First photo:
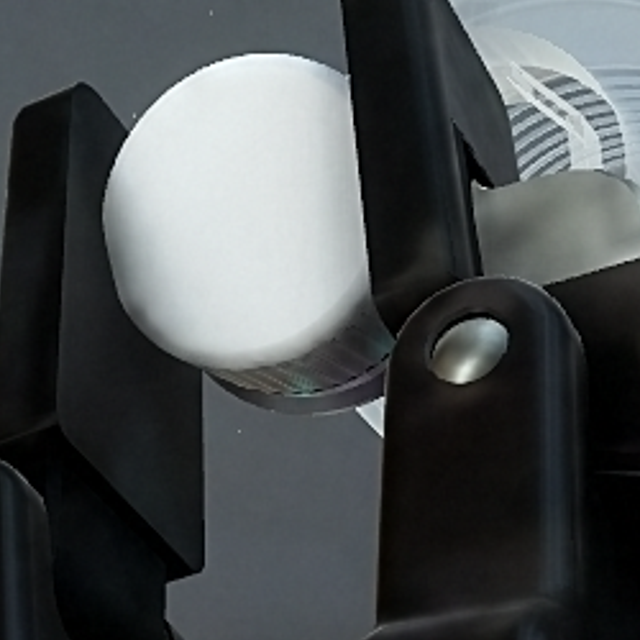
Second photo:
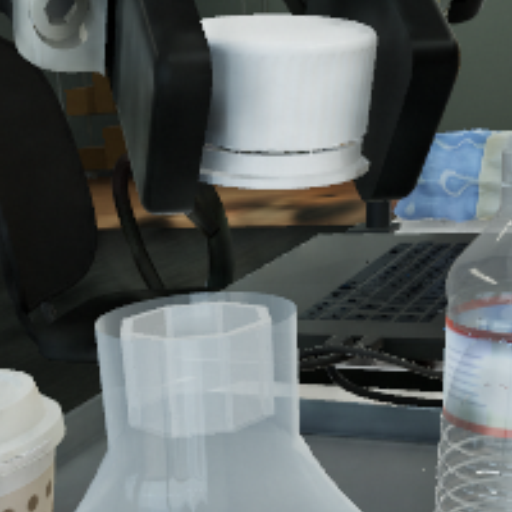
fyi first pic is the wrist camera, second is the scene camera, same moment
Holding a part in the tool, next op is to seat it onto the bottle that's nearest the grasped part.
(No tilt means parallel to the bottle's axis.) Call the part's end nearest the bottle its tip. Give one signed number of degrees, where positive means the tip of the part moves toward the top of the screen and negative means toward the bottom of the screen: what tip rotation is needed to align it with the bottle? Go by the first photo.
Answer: 7
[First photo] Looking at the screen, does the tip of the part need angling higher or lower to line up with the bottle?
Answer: Higher
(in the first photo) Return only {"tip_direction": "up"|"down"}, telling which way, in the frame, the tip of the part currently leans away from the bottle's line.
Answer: {"tip_direction": "down"}
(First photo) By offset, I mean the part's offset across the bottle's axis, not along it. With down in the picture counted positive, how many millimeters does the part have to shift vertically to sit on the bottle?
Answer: -9.4 mm
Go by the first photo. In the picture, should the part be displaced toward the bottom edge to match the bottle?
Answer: No
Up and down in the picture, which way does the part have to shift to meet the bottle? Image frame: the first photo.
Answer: Up
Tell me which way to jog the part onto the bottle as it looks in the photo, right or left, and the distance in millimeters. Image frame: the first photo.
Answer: Right, 10.2 millimeters
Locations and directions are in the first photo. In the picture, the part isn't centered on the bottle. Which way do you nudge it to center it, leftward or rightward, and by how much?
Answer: Rightward, 10.2 mm
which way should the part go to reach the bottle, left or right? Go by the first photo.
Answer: right
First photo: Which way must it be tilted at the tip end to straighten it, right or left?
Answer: left
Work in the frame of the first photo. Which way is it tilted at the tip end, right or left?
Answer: right
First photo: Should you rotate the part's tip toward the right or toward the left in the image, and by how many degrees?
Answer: Toward the left, 6°
